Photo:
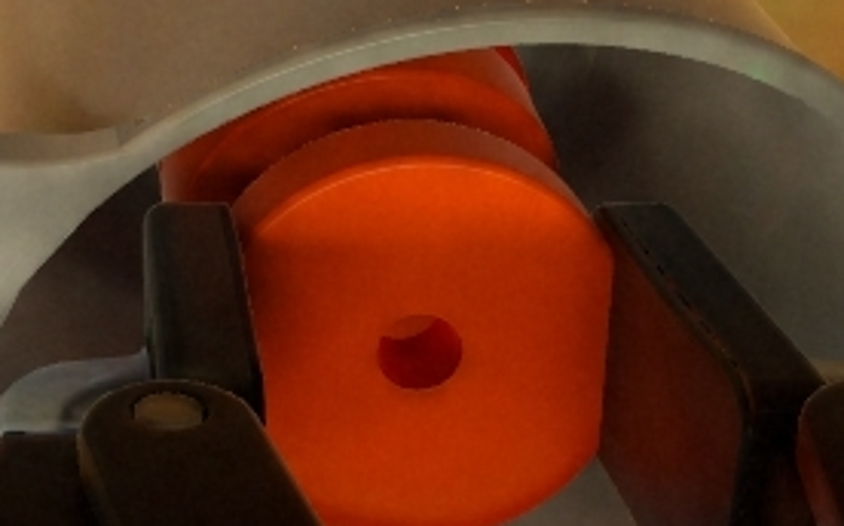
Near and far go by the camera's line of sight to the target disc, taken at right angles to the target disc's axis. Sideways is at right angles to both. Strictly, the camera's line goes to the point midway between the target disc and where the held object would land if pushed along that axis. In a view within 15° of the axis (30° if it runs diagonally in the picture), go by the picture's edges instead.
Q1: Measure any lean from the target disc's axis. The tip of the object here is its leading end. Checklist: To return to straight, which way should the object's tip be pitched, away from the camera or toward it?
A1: The tip should be pitched 20° toward the camera.
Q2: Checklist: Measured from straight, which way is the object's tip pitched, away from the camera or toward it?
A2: The tip is pitched 20° away from the camera.
